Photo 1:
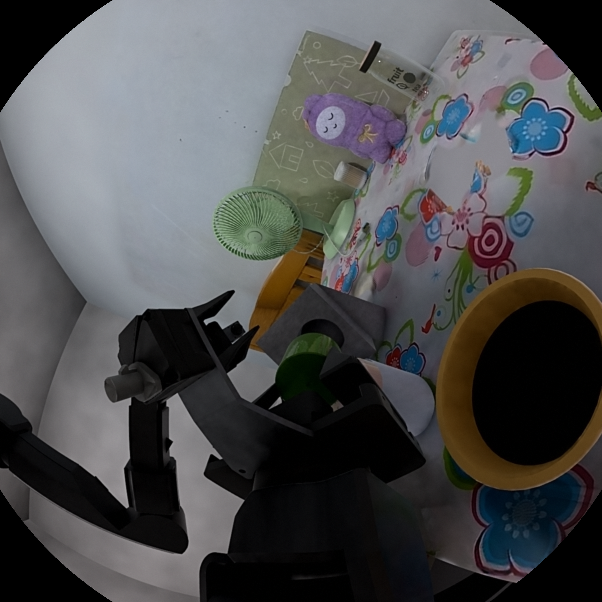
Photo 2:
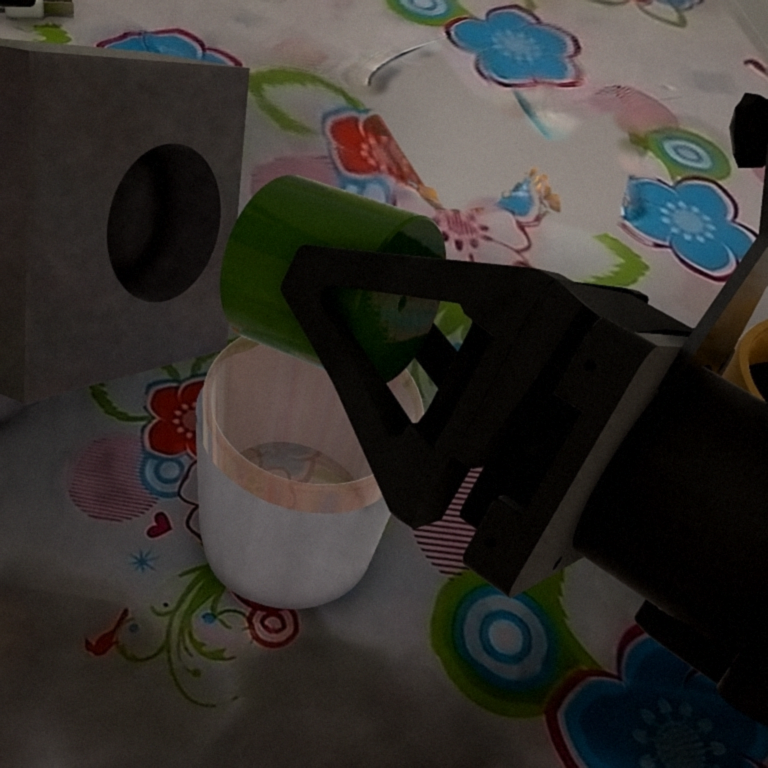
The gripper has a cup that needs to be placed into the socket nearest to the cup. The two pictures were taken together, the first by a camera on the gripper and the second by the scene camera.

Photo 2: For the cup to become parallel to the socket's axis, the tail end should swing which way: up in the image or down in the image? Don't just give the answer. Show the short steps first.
Leading end at [276, 258]
30 mm back along its center line: [357, 287]
If it were straight, that would be at [357, 280]
The difference has a component of 6.9 px down in the image
At about 3.44 px/mm, that's 6.9 / 3.44 = 2.0 mm
Its tail end leans asin(2.0 / 30) = 4° that way, so its leading end points up in the image
=> up

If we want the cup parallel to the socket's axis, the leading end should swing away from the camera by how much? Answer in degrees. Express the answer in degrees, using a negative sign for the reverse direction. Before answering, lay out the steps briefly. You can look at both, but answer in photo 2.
If it were straight, the cup would be seen about 54° from end-on
It's seen about 56° from end-on
Its tail end leans 56 - 54 = 2° away from the camera, so its leading end points toward the camera
=> 2

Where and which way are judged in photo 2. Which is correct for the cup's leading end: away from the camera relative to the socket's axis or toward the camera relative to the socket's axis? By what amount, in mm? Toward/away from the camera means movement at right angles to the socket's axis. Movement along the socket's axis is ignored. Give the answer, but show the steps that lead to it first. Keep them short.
Photo 2: leading end at [276, 258], socket at [167, 224]
Photo 1: leading end at [313, 360], socket at [320, 342]
Let g be the gap along the axis, d the offset away from photo 2's camera, and s the offset downward in photo 2
s ≈ 1.5 mm
In photo 2 it looks 33.8 mm out along the axis: 0.74 g + 0.67 d = 33.8
In photo 1 it looks 17.1 mm out along the axis: 0.32 g - 0.73 d + 0.6 s = 17.1
Solving: g = 47.1 mm, d = -1.6 mm
=> toward, 1.6 mm

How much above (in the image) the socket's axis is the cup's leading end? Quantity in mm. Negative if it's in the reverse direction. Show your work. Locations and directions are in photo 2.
Leading end at [276, 258], socket at [167, 224]
Gap along the axis ≈ 47.3 mm
Pushed straight in, it lands at [162, 227]
Its miss has a component of 4.5 px down in the image
Scale that way ≈ 3.06 px/mm
Offset = 4.5 / 3.06 = 1.5 mm
=> -1.5
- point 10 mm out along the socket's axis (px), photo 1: [319, 345]
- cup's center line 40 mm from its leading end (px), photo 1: [309, 380]
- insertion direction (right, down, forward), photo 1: [0.19, -0.13, 0.97]
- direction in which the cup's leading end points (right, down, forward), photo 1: [0.12, -0.17, 0.98]
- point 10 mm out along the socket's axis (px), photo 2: [190, 230]
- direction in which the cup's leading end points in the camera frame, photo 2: [-0.84, -0.34, 0.43]
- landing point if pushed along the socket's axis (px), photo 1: [319, 344]

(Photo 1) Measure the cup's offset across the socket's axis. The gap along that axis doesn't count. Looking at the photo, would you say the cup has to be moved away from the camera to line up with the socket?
No

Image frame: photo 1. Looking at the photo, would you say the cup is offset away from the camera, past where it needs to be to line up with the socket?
Yes
